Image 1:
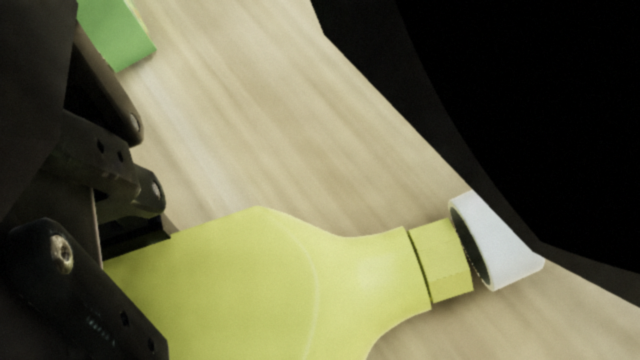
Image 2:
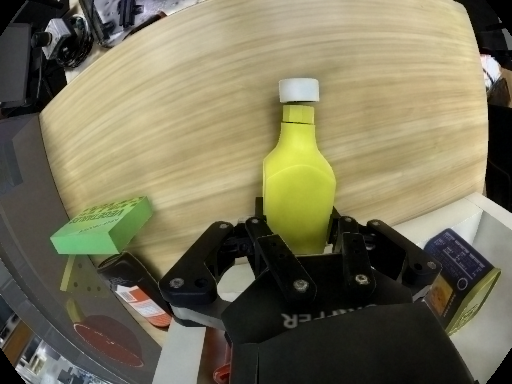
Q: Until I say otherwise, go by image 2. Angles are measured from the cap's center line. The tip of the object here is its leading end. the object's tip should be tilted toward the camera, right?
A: yes
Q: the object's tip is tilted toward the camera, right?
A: no
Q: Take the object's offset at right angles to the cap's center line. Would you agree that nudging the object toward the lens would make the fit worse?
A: No
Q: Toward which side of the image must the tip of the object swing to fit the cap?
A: Left
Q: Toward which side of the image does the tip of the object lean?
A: Right
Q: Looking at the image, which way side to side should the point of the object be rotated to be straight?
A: Left
